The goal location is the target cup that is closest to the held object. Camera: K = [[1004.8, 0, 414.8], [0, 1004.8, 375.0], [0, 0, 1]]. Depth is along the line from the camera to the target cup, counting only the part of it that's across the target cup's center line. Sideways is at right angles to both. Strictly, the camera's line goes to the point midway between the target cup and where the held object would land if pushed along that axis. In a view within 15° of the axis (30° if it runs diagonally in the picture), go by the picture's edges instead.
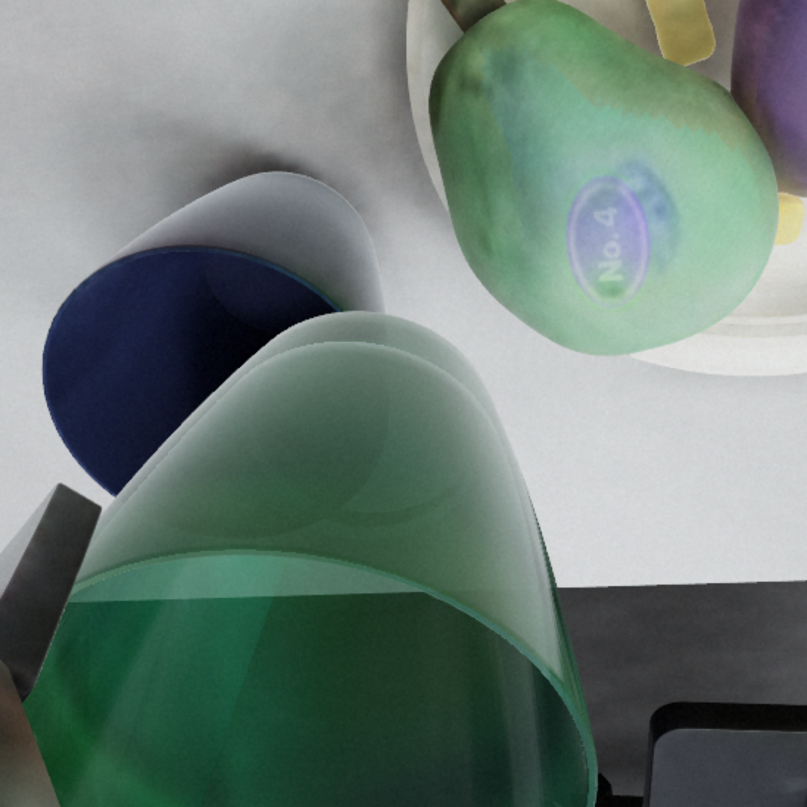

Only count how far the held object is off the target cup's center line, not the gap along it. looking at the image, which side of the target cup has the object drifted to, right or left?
right
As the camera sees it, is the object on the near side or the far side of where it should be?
the near side
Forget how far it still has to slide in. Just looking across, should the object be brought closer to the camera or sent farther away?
farther away
